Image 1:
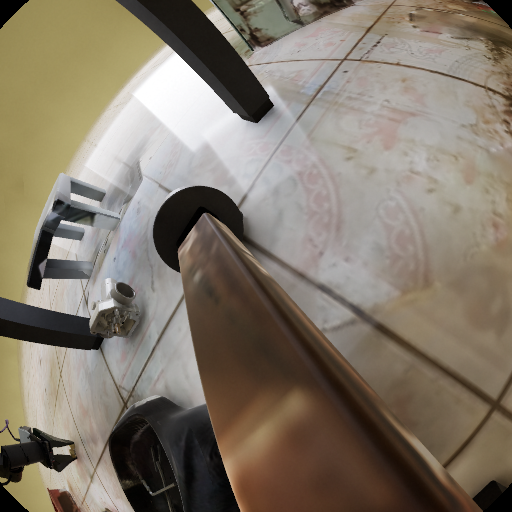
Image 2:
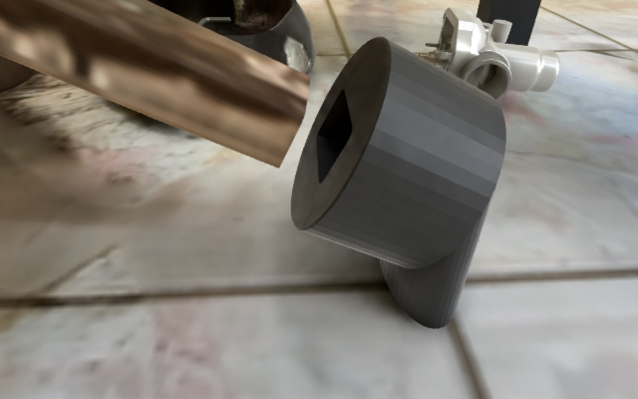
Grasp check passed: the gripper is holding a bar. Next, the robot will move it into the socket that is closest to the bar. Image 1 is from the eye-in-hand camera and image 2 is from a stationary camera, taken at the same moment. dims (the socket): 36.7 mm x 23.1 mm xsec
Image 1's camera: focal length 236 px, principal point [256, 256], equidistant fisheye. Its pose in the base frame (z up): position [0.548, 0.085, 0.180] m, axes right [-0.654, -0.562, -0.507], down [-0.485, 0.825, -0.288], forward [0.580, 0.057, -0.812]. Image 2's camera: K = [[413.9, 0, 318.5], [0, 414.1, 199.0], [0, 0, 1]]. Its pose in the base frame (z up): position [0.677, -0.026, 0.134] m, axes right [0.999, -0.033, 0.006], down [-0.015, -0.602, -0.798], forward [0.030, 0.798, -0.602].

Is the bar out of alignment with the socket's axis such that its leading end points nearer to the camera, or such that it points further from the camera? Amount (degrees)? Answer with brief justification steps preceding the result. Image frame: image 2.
Leading end at [295, 120]
50 mm back along its center line: [153, 56]
If it were straight, that would be at [150, 56]
The difference has a component of 1.9 px further from the camera
At about 0.57 px/mm, that's 1.9 / 0.57 = 3.3 mm
Its tail end leans asin(3.3 / 50) = 4° that way, so its leading end points nearer to the camera
Answer: 4° nearer

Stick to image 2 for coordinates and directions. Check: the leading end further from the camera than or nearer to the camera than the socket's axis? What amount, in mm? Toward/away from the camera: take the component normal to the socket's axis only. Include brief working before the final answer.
Image 2: leading end at [295, 120], socket at [332, 133]
Image 1: leading end at [202, 239], socket at [199, 233]
Let g be the gap along the axis, d the offset away from image 2's camera, and s the offset downward in image 2
s ≈ 0.7 mm
In image 2 it looks 13.6 mm out along the axis: 0.96 g + 0.27 d = 13.6
In image 1 it looks 5.4 mm out along the axis: 0.25 g + 0.74 d + 0.63 s = 5.4
Solving: g = 13.6 mm, d = 2.1 mm
Answer: 2.1 mm further

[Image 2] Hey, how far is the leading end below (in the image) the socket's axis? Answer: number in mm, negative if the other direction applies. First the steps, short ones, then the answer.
Leading end at [295, 120], socket at [332, 133]
Gap along the axis ≈ 13.6 mm
Pushed straight in, it lands at [329, 135]
Its miss has a component of 2.1 px toward the bottom of the picture
Scale that way ≈ 2.84 px/mm
Offset = 2.1 / 2.84 = 0.7 mm
Answer: 0.7
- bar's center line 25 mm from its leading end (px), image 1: [207, 252]
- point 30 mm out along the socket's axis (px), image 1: [205, 242]
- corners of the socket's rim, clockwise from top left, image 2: [343, 86], [353, 131], [319, 187], [315, 135]
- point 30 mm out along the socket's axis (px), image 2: [252, 98]
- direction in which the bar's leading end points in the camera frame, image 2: [0.90, 0.37, 0.23]
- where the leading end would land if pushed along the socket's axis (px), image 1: [200, 235]
